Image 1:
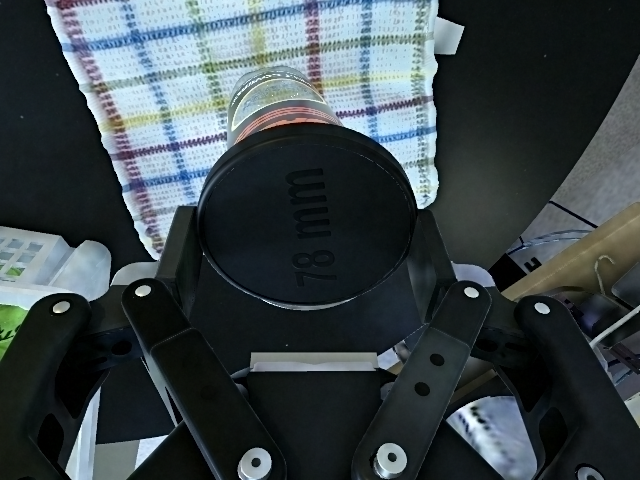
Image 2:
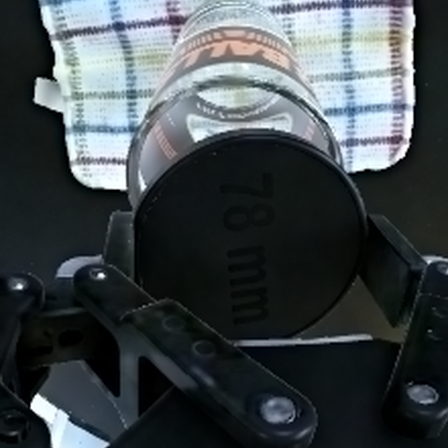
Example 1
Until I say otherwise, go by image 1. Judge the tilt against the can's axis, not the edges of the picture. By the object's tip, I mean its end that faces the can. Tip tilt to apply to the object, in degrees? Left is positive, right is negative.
+10.0°

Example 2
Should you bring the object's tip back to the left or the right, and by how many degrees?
The left, 10.0°

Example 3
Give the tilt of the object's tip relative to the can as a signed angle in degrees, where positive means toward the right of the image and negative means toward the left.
+10.0°

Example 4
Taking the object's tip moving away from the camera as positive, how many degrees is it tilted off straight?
-7.6°

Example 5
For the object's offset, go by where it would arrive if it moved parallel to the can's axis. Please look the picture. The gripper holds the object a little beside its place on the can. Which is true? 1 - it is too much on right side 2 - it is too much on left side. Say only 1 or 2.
2

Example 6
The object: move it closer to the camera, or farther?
Farther

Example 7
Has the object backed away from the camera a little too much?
No
